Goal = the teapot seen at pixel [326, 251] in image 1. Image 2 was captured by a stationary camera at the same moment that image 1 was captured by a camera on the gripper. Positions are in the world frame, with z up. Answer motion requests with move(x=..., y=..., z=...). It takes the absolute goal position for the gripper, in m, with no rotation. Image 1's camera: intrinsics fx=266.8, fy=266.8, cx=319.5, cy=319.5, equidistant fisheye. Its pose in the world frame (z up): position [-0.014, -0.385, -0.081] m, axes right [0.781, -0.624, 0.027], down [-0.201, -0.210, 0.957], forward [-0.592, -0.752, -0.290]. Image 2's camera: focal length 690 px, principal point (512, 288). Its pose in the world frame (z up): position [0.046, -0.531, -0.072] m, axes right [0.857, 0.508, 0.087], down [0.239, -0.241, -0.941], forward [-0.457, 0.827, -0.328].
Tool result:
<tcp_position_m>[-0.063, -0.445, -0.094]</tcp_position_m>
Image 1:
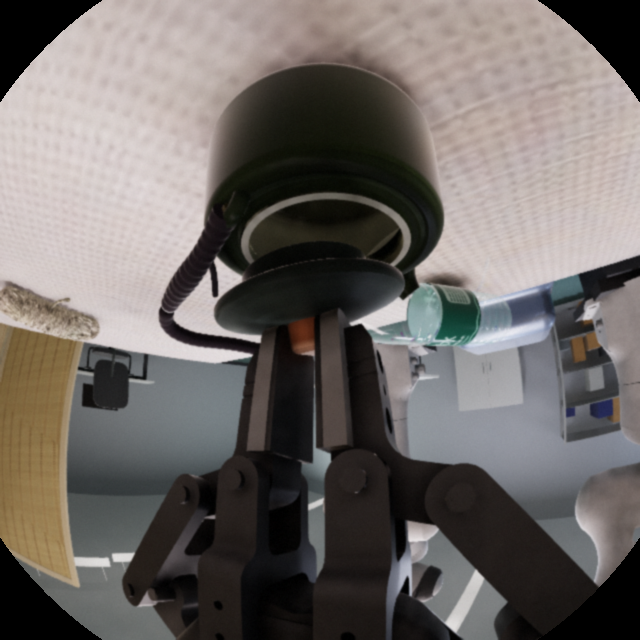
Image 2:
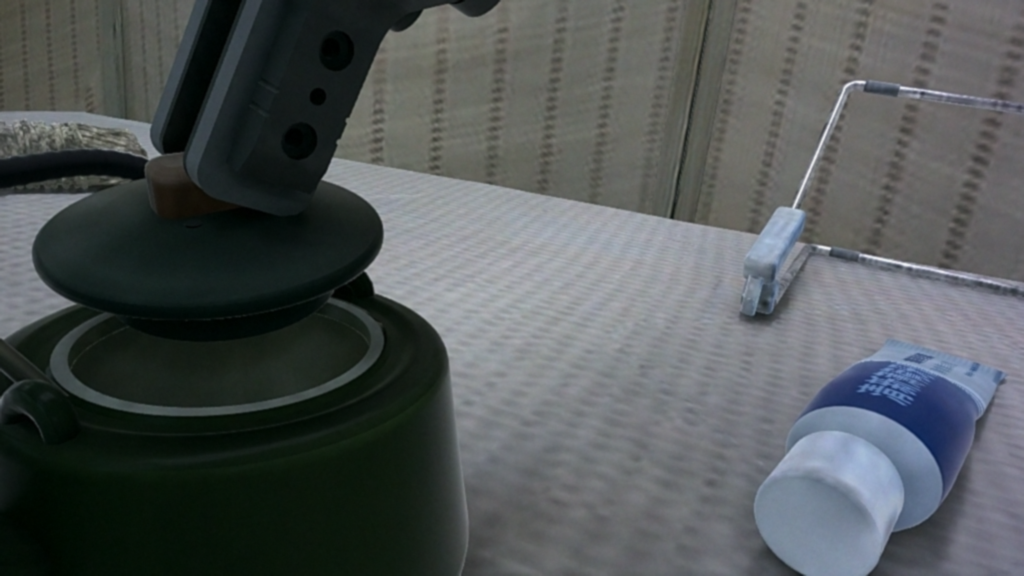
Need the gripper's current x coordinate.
-0.063
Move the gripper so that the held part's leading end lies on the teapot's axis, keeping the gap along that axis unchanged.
move(x=-0.057, y=-0.450, z=-0.094)
